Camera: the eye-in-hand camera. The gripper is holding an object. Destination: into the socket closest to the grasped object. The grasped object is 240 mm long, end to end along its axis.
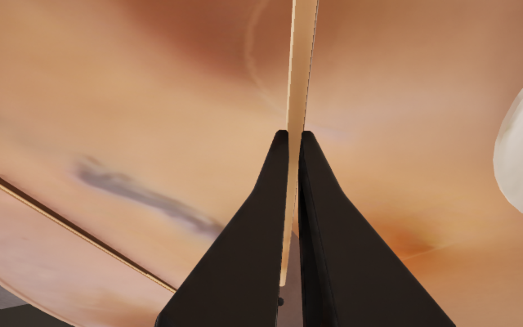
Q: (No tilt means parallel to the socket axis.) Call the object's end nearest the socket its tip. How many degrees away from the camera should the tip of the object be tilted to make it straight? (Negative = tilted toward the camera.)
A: -3°
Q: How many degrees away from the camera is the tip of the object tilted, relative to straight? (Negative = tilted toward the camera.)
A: 3°
